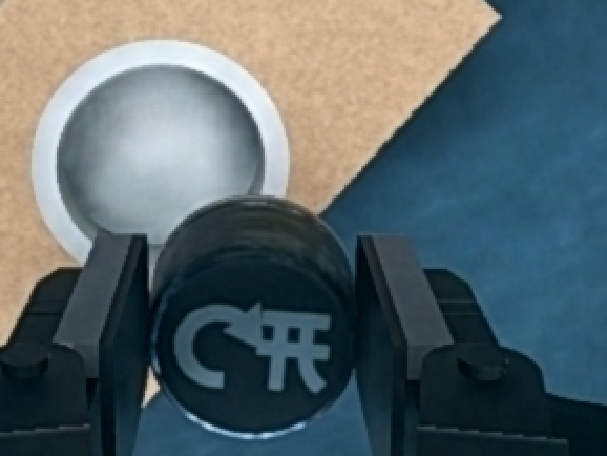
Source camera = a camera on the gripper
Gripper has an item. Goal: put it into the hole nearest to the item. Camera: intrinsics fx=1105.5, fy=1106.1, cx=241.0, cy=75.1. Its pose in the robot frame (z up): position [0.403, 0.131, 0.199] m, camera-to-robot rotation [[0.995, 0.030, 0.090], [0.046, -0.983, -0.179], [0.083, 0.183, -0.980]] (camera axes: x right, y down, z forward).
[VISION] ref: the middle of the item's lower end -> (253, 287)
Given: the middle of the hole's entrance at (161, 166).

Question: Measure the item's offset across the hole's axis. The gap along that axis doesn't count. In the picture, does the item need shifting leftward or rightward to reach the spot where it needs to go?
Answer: It needs shifting leftward.

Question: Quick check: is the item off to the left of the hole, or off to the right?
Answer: It's off to the right.

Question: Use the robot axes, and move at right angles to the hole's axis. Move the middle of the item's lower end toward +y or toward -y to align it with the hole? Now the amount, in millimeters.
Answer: 12.7 mm +y

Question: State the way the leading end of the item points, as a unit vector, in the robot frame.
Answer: [0.10, 0.07, -0.99]

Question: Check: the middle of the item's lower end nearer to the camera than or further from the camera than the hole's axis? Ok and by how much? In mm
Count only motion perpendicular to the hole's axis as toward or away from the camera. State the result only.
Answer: 15.2 mm further

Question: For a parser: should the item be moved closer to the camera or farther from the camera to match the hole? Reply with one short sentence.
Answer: It should be moved closer to the camera.

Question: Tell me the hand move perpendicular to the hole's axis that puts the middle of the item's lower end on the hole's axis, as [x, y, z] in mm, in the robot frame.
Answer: [-14.1, 12.7, 0.0]

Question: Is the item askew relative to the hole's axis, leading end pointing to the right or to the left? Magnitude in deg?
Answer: 6 degrees right

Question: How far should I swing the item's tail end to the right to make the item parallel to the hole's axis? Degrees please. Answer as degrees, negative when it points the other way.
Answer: 6

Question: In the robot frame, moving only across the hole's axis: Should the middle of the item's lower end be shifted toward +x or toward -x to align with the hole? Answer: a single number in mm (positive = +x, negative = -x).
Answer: -14.1

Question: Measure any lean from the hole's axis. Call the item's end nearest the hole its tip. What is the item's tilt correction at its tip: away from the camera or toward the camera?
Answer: The tip needs 3° away from the camera.

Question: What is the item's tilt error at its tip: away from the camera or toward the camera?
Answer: The tip is off by 3° toward the camera.
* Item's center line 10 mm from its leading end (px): (252, 318)
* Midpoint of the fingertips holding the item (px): (252, 317)
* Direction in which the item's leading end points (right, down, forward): [0.02, -0.25, 0.97]
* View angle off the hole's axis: 15 degrees
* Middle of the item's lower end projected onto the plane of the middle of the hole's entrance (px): (241, 240)
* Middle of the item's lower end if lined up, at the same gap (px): (163, 205)
